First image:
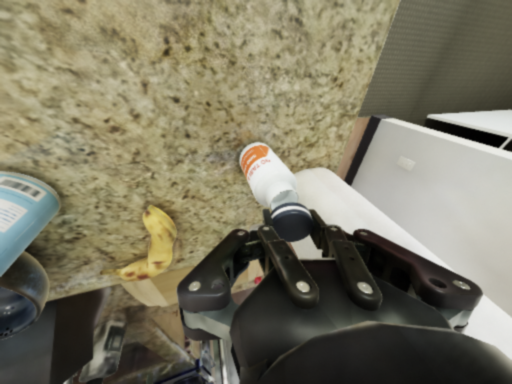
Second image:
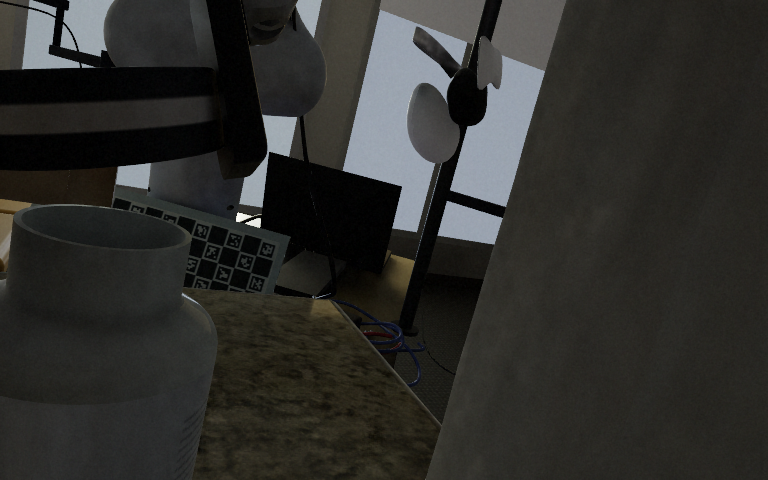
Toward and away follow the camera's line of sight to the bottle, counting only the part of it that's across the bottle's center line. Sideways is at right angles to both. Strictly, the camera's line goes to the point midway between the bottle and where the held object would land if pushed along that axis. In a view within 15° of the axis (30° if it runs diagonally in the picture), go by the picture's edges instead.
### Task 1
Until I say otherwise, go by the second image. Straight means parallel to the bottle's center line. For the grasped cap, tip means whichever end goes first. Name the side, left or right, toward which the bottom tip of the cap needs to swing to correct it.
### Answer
left
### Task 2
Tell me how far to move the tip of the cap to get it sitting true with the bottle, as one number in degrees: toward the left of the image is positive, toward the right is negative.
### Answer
17°
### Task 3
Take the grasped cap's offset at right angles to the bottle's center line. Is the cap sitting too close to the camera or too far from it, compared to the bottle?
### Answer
Too close
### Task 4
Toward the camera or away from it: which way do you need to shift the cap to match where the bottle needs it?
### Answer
Away
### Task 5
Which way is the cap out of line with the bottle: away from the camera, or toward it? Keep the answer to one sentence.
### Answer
It is out of line toward the camera.
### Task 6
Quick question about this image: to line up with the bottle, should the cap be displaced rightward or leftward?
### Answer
It should be displaced rightward.
